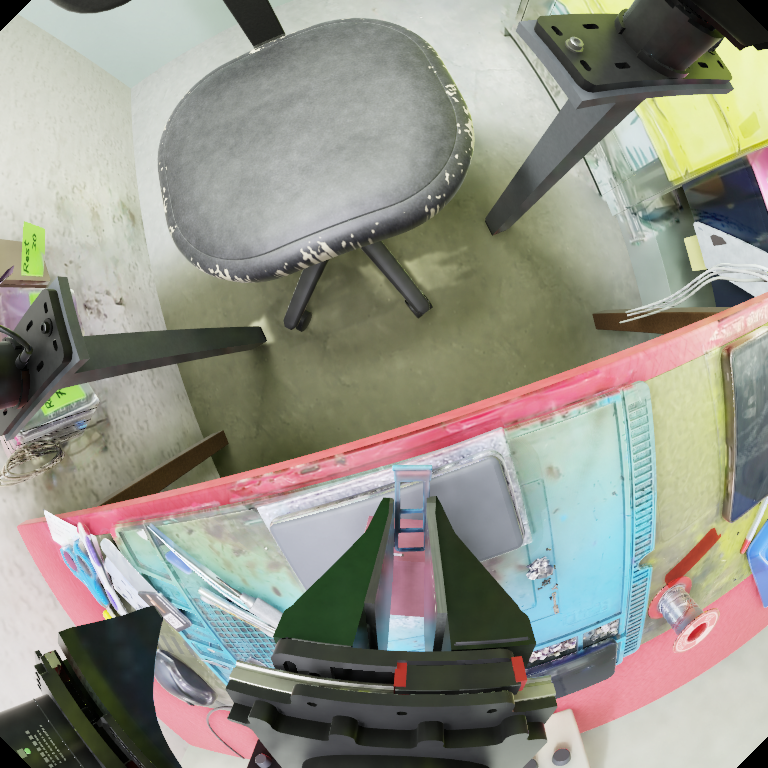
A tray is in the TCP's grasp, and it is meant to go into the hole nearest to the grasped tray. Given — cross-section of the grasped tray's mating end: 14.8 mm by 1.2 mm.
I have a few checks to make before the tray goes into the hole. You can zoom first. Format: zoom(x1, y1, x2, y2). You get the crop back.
zoom(320, 400, 500, 580)
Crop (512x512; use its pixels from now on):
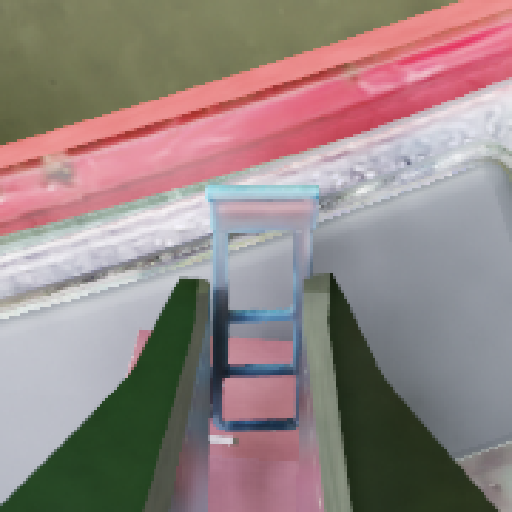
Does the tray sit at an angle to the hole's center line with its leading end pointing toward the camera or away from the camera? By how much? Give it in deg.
toward, 2.9 degrees
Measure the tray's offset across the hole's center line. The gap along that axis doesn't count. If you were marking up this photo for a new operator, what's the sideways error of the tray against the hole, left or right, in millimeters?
Right, 11 mm
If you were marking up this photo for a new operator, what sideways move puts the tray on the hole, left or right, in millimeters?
Left, 11 mm
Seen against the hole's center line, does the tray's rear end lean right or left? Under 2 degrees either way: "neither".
left
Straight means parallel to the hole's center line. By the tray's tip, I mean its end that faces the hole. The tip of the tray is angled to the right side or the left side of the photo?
It is angled to the right side.
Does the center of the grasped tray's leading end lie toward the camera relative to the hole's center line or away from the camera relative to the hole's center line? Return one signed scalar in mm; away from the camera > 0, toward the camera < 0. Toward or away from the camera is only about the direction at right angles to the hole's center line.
-16
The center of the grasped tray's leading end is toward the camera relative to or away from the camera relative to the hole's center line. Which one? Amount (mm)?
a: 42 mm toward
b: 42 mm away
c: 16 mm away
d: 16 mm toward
d
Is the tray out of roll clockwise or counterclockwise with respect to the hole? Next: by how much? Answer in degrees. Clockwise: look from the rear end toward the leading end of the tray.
counterclockwise, 2.4 degrees
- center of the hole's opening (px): (188, 437)
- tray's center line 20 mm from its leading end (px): (260, 321)
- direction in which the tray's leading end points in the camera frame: [0.01, 0.99, 0.11]
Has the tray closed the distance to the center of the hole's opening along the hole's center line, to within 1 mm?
no
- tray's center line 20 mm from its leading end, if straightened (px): (268, 325)
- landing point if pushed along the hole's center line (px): (249, 498)
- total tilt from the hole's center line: 4.7 degrees
